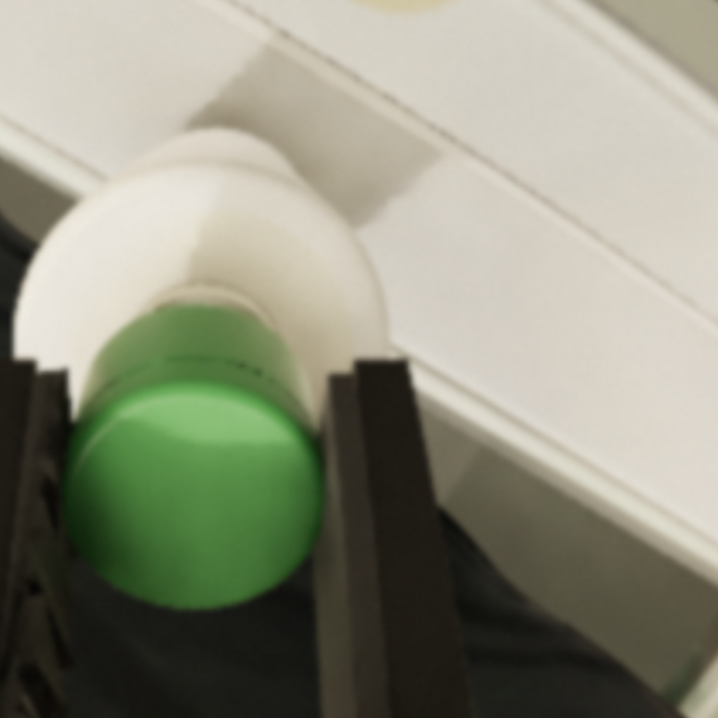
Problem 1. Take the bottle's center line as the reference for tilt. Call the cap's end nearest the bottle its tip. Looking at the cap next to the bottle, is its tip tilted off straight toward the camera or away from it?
Its tip is tilted off toward the camera.
